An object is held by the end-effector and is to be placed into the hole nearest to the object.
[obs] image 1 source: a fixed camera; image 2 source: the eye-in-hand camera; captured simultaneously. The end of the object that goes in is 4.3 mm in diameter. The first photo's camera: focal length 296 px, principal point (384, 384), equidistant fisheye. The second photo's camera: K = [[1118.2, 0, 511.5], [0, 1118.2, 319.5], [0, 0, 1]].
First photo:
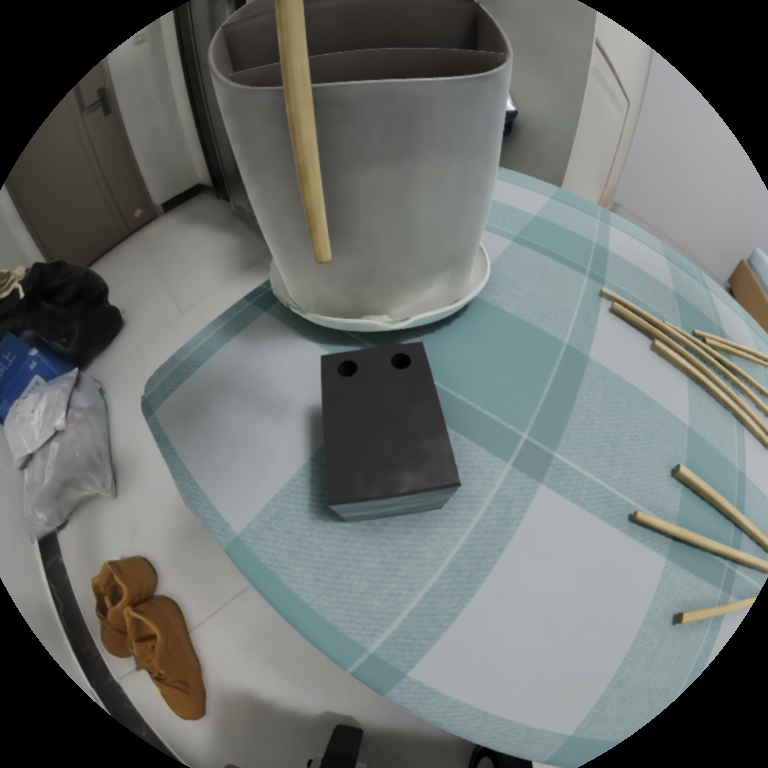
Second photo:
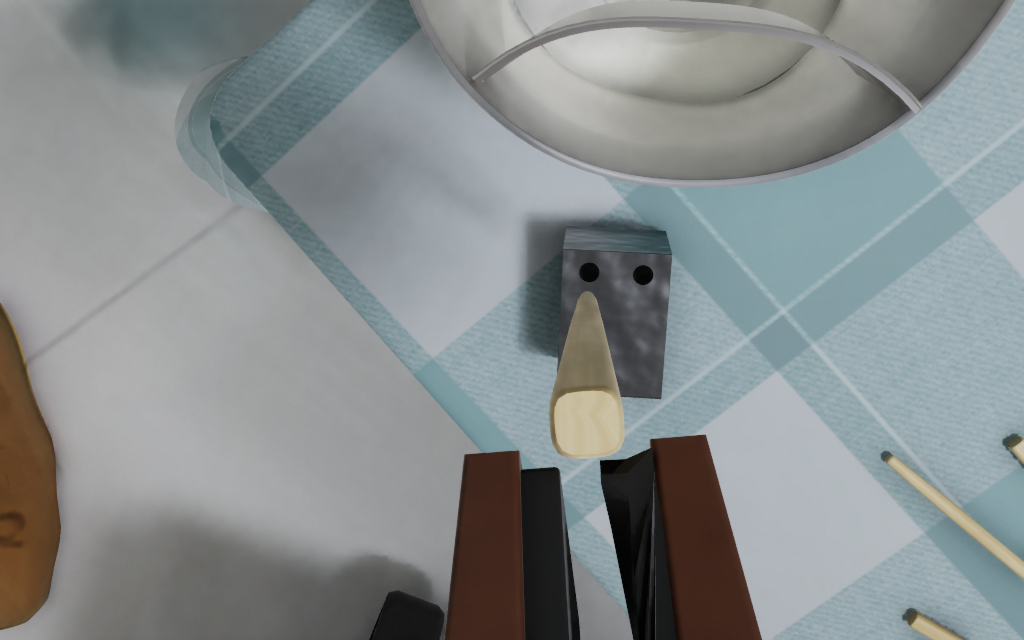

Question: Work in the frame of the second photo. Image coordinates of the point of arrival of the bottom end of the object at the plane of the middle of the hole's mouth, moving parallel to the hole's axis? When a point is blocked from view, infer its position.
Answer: (588, 267)
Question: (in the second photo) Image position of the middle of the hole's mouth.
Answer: (589, 272)
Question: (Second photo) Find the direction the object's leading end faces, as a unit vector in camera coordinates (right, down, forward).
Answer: [0.07, -0.06, 1.00]
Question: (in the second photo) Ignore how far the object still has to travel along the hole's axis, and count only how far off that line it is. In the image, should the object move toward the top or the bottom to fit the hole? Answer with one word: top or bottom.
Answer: bottom
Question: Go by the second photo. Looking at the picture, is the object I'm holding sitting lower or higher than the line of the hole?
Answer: higher
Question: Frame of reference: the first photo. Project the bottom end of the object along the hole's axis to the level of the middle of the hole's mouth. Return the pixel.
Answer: (346, 364)
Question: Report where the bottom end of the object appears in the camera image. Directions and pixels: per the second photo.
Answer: (587, 297)
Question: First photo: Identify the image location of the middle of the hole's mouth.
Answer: (347, 368)
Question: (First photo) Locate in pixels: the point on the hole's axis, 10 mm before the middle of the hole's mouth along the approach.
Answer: (342, 344)
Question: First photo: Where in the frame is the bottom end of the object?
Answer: (323, 263)
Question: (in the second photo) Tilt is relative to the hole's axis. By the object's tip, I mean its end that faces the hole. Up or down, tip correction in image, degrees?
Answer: Up 12°
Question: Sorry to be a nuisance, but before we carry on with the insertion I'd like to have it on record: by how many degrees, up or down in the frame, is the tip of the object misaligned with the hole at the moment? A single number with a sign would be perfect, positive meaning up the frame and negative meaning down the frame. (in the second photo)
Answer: -12°
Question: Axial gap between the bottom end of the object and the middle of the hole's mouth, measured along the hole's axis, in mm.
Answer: 33.6 mm
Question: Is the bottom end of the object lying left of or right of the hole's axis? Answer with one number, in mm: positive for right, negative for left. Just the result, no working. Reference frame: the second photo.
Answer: -0.2
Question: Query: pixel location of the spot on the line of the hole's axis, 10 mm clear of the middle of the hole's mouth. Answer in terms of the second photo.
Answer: (588, 281)
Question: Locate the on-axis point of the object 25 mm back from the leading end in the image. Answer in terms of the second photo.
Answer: (587, 302)
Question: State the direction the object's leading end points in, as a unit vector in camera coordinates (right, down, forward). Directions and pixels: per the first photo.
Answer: [0.07, 0.72, 0.70]
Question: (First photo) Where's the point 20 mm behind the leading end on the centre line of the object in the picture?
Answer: (307, 165)
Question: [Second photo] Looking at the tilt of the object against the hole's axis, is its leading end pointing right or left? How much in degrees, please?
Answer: 0°
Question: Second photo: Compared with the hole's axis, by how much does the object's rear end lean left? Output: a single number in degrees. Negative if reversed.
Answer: 0
